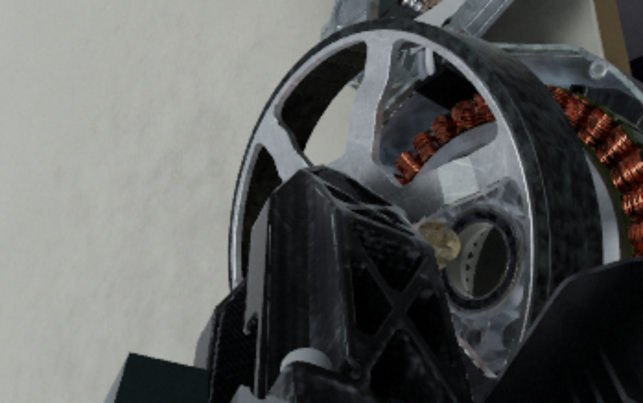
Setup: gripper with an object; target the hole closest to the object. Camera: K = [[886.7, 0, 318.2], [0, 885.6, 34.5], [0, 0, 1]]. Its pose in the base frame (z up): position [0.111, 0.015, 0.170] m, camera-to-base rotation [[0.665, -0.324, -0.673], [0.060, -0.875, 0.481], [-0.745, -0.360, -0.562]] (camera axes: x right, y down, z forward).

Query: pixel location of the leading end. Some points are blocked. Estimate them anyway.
[449, 244]

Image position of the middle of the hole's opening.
[476, 259]

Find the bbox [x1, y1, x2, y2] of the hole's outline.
[448, 222, 506, 297]

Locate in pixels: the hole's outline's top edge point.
[486, 223]

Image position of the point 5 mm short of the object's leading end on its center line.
[432, 244]

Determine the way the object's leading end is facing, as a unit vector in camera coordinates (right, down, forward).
[0.76, 0.18, 0.63]

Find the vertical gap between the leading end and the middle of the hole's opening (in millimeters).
2.3 mm

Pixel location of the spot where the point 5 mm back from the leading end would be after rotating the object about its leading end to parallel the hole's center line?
[432, 239]

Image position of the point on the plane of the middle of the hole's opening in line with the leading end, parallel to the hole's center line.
[456, 247]

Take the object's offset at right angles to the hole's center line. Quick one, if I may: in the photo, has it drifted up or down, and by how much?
Up, 1.0 mm

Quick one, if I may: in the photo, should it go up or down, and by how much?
Down, 1.0 mm

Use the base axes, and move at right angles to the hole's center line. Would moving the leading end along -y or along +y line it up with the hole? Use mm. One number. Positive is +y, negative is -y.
-3.3

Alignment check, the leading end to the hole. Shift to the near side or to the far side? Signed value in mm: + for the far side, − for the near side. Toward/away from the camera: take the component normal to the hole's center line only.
-6.0

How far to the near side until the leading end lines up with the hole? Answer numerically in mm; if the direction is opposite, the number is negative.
6.0

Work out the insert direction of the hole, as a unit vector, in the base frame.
[0.00, 0.00, -1.00]

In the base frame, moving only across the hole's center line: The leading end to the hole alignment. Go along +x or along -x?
+x

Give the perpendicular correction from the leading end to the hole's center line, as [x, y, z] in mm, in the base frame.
[5.2, -3.3, 0.0]
